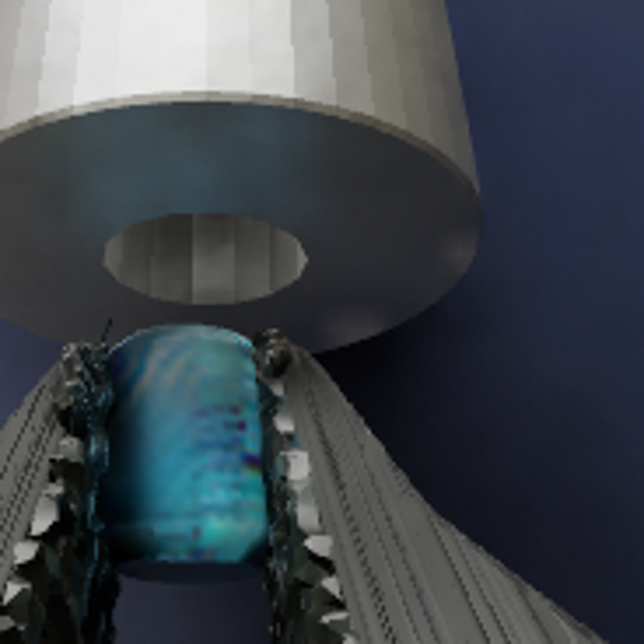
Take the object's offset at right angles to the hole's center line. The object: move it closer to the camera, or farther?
Farther

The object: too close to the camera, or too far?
Too close

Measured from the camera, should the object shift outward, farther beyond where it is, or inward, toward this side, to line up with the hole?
Outward

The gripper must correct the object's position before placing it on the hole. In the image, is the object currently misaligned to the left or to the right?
To the left
